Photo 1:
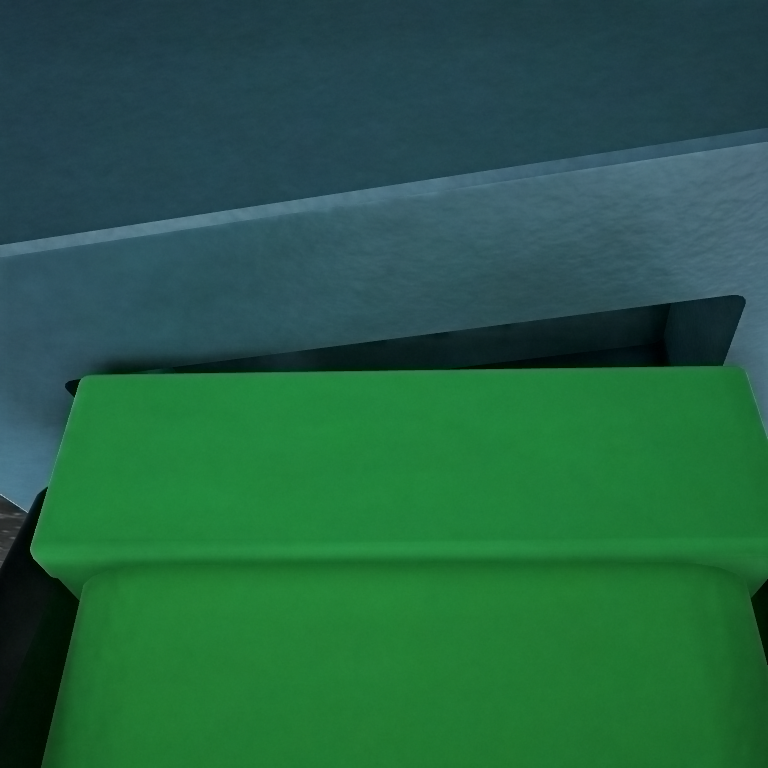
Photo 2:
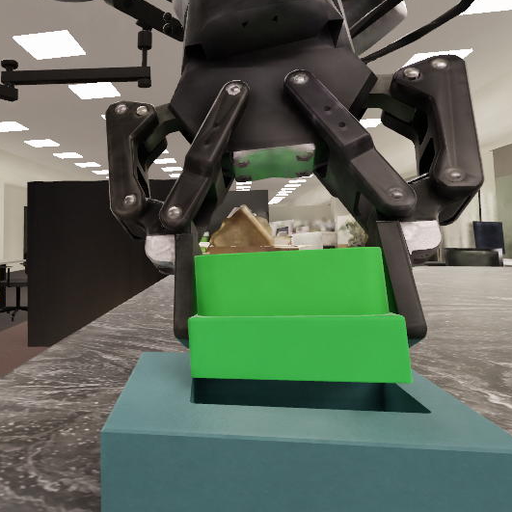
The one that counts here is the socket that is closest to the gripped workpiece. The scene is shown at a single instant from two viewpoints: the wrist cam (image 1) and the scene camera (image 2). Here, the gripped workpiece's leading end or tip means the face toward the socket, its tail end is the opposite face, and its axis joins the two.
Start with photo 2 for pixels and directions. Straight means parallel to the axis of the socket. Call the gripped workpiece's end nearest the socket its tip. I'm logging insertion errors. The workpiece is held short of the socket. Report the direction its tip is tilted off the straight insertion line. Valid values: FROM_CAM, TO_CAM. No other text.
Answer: TO_CAM
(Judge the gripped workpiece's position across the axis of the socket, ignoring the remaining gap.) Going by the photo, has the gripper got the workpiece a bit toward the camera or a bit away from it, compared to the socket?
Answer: A bit away from the camera, 2 mm.
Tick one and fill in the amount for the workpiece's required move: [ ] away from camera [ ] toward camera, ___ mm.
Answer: Toward camera, 2 mm
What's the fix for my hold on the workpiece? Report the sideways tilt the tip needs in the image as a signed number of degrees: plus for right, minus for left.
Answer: -3°
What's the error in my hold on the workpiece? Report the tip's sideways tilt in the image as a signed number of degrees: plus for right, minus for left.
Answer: 3°
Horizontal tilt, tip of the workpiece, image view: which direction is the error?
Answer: Right
